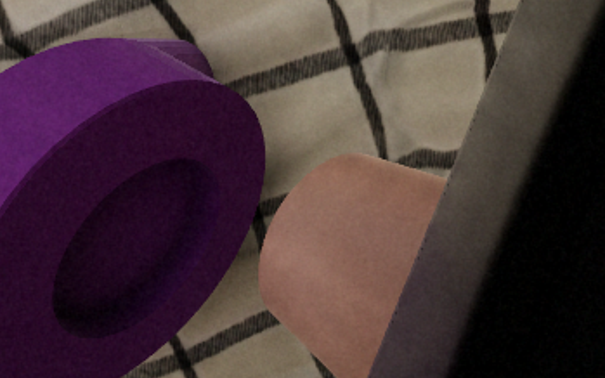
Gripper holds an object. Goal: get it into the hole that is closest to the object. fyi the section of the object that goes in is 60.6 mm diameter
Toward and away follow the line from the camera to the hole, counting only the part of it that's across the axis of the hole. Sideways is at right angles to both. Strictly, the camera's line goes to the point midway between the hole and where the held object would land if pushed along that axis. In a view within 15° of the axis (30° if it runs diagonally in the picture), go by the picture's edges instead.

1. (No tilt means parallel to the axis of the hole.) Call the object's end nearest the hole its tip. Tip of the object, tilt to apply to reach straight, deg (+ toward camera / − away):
17°
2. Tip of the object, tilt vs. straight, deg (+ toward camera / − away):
-17°
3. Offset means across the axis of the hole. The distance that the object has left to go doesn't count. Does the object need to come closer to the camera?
Yes.
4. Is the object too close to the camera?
No.
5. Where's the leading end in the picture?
[328, 237]
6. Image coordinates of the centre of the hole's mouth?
[146, 249]
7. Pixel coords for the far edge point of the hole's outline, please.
[192, 271]
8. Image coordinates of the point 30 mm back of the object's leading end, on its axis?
[399, 279]
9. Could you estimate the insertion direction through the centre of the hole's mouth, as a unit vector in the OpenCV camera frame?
[-0.82, -0.48, 0.31]
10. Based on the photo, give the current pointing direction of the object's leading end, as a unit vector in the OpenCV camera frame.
[-0.73, -0.37, 0.57]
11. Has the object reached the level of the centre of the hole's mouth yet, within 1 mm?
no
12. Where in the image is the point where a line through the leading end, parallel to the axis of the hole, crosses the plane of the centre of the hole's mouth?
[231, 178]
